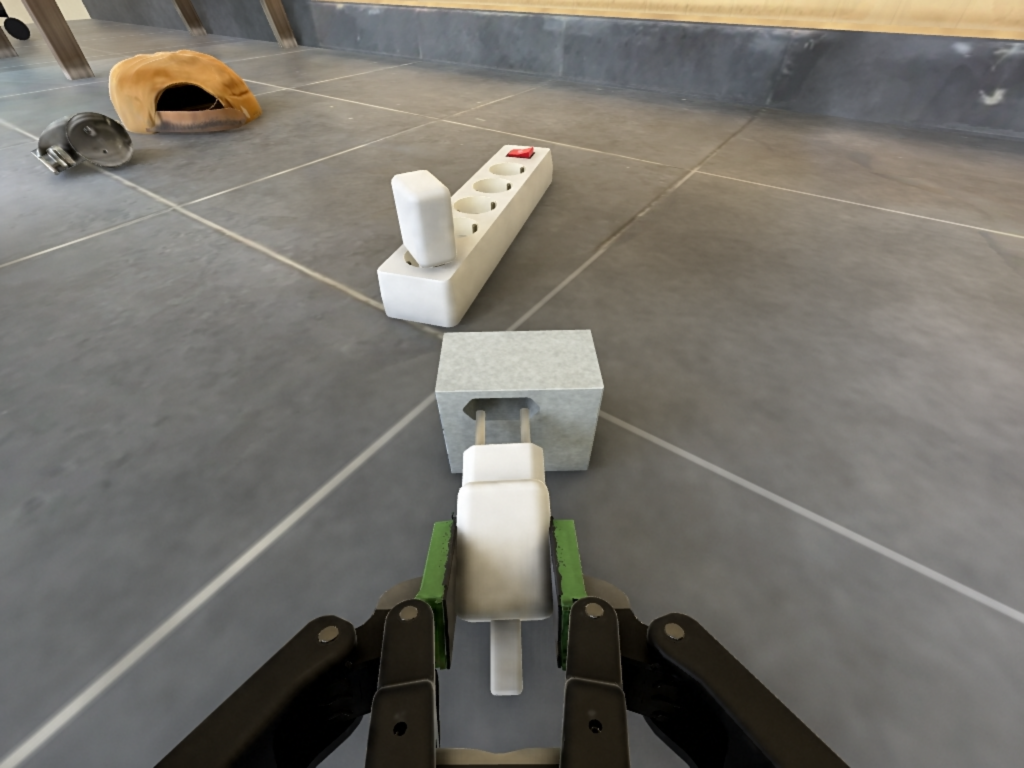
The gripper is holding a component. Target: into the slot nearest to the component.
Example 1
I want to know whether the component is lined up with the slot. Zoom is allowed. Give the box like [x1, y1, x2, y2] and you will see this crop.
[280, 240, 750, 710]
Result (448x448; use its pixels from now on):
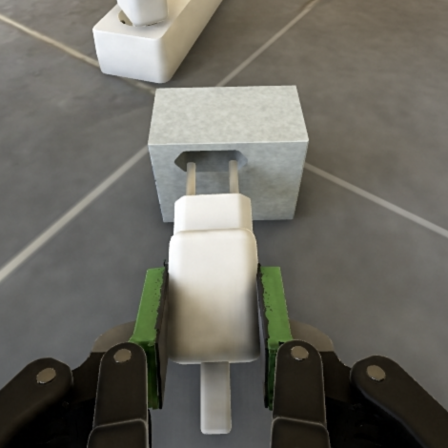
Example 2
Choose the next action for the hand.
Swing the component's tail end 13 deg toward the camera, pivoting on its leading end. Then slide it straight in.
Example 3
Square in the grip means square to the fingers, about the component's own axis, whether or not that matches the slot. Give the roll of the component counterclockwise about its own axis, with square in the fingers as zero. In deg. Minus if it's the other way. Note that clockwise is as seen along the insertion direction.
3
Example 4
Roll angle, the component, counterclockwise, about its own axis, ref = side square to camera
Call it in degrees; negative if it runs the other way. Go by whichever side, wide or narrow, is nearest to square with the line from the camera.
4
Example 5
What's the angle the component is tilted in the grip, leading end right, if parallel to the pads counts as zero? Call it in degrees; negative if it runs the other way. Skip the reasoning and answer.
-1
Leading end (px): (212, 163)
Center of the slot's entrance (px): (211, 161)
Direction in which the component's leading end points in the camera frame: [-0.03, -0.85, 0.53]
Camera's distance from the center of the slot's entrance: 17.9 cm
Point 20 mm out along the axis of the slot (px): (211, 198)
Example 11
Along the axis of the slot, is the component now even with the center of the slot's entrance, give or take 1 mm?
Yes
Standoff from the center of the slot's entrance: 1 mm
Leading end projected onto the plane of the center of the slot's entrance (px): (212, 161)
